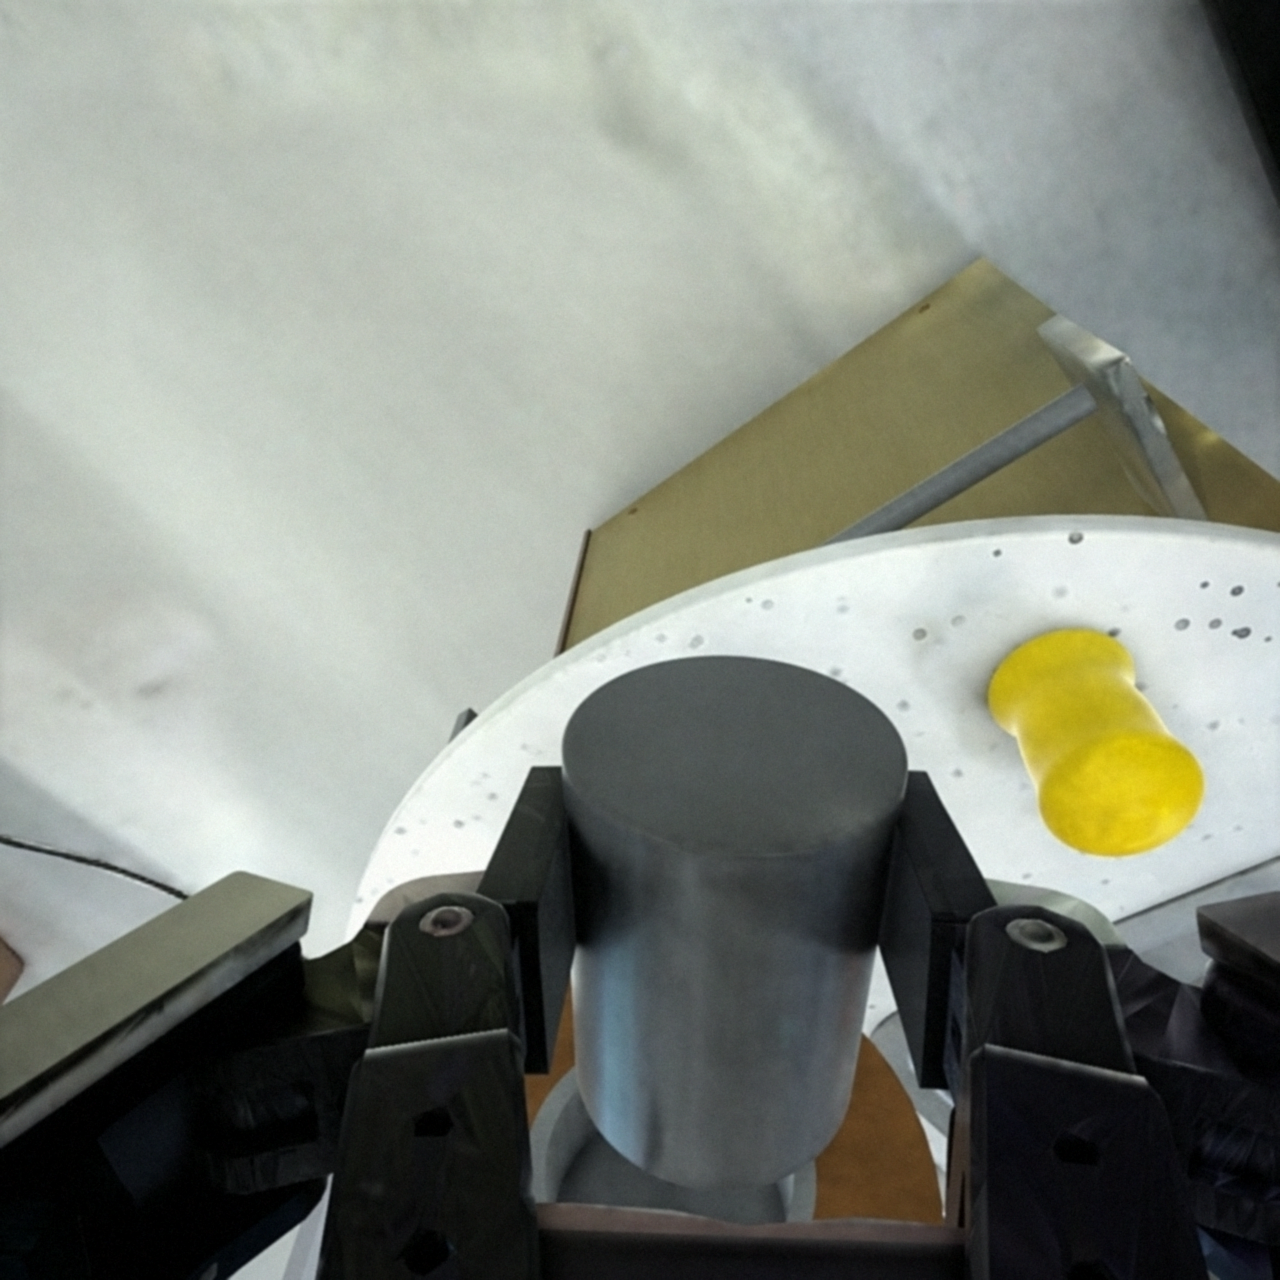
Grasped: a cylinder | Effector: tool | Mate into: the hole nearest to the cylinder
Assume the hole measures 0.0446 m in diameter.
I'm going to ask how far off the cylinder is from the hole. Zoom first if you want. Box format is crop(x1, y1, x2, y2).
crop(320, 500, 1100, 1280)
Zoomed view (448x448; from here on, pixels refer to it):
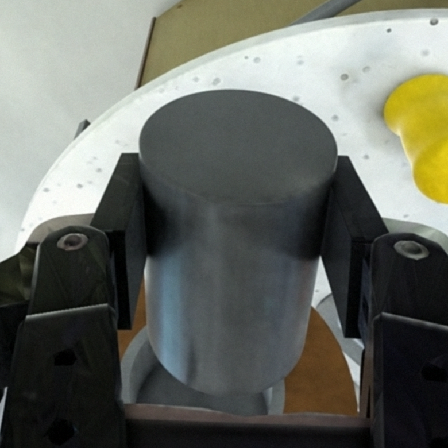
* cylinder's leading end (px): [225, 320]
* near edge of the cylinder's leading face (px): [226, 398]
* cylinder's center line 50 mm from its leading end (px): [233, 177]
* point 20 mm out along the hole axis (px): [199, 344]
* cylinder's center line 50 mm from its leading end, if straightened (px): [229, 189]
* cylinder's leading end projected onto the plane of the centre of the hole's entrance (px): [223, 383]
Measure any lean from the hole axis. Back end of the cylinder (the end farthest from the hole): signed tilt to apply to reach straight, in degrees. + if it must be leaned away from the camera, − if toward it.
-5°
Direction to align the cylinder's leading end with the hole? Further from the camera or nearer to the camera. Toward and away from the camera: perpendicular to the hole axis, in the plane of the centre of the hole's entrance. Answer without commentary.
further
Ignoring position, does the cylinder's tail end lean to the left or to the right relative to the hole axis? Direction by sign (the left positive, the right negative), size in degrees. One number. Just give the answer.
-1
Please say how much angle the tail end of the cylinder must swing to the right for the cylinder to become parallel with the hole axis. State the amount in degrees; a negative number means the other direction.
-1
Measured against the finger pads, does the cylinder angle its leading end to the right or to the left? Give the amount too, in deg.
left, 2°
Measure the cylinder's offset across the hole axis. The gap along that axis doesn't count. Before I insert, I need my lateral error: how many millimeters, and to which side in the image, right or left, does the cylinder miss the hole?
7.2 mm, right
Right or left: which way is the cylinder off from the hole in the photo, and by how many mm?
Right, 7.2 mm
